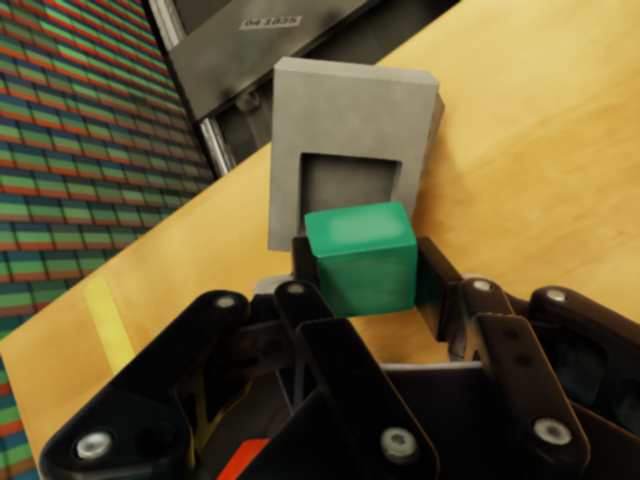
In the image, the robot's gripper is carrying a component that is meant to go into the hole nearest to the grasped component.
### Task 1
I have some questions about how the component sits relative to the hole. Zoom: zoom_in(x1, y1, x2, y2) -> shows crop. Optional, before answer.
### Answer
zoom_in(240, 120, 500, 380)
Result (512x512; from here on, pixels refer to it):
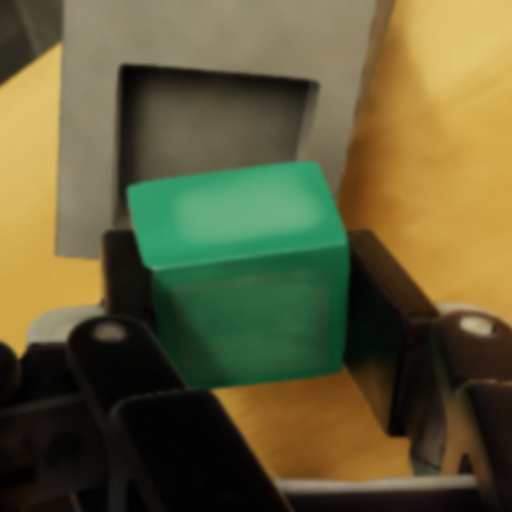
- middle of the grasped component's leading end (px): [225, 237]
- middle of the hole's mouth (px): [209, 158]
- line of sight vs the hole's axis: 23.4°
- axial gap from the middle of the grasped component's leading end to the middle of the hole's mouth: 13.9 mm
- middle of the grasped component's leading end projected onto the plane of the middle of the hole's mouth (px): [224, 205]
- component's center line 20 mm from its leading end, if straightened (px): [226, 292]
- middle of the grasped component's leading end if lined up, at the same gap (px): [208, 187]
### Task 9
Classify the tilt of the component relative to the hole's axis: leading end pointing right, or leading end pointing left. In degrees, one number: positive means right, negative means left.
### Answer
-6.7
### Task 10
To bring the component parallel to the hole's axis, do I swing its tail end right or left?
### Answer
left
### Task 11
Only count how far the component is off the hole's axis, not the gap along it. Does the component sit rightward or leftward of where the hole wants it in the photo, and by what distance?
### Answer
Rightward, 3.1 mm
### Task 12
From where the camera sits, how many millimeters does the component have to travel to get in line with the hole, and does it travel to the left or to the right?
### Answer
3.1 mm, to the left
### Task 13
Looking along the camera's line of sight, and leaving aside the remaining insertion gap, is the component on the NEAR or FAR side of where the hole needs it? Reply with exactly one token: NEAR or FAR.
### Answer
FAR
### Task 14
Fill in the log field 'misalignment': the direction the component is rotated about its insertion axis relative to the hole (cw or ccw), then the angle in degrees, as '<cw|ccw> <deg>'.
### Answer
ccw 10.5
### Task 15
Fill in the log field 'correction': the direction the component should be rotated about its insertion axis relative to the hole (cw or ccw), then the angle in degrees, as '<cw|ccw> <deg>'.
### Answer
cw 10.5
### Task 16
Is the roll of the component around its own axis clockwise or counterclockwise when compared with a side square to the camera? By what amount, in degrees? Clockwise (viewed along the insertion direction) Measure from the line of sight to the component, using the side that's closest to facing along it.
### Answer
clockwise, 5.5°
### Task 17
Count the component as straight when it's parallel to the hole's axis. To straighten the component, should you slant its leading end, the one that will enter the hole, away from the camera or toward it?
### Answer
away
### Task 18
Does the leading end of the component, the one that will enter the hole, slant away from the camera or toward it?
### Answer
toward
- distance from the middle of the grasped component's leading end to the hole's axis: 11.2 mm
